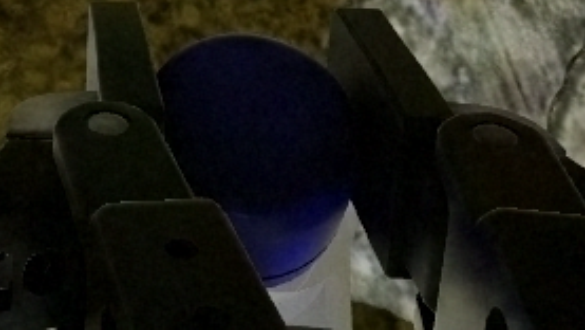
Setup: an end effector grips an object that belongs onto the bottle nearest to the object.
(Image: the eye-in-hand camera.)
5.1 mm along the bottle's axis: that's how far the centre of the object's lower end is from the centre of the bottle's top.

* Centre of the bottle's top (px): (271,200)
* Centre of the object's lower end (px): (232,186)
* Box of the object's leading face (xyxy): [128, 93, 339, 291]
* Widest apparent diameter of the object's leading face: 218 px
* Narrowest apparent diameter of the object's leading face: 189 px
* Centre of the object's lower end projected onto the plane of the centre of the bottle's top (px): (223,193)
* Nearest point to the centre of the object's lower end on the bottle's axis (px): (282,193)
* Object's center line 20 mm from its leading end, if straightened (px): (274,151)

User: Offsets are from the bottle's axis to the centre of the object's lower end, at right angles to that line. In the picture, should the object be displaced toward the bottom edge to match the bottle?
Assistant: Yes

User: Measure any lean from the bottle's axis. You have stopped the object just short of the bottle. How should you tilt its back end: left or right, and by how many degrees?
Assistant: Right, 6°

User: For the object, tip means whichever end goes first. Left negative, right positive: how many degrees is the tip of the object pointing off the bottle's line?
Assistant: 6°

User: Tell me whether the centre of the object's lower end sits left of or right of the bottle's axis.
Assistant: Left

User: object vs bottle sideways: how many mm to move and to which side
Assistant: 7.3 mm, right

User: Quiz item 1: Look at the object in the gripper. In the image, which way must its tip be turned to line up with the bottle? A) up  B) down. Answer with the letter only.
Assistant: A

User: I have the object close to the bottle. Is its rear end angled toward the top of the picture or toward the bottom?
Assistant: Top
